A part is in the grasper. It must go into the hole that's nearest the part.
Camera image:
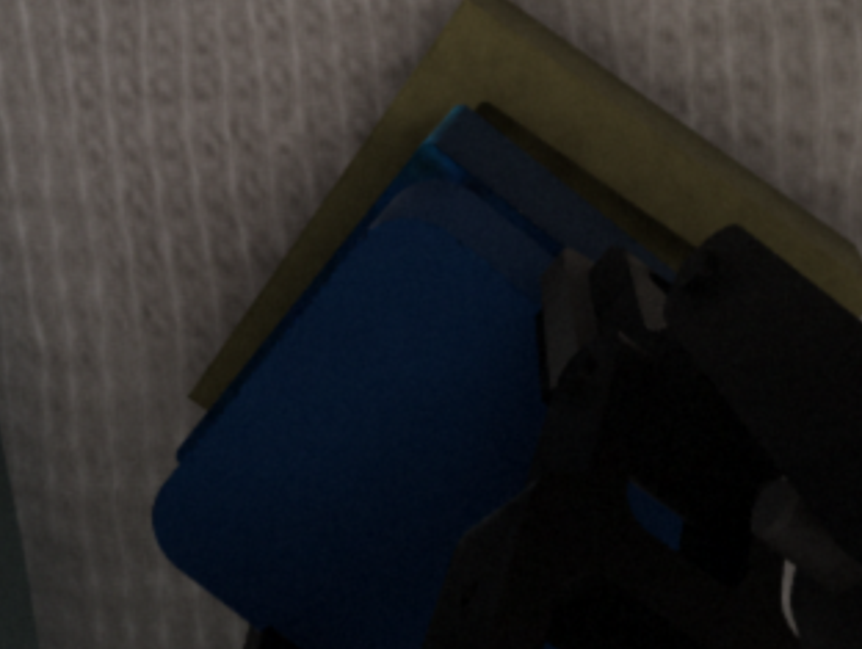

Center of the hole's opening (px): [528, 343]
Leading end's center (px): [491, 353]
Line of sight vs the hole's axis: 21.6°
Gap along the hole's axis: 8.7 mm
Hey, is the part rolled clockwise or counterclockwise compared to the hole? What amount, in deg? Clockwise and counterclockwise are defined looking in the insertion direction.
3.4° clockwise
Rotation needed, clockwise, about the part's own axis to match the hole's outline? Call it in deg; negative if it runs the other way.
-3.4
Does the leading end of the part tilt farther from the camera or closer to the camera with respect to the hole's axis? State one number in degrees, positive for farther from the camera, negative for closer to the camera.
1.2
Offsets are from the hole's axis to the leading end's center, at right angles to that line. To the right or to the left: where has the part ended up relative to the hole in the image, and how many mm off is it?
To the left, 5.9 mm
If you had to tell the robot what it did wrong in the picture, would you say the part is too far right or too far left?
I'd say it's too far left.
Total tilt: 1.5°
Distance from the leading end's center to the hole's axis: 5.9 mm
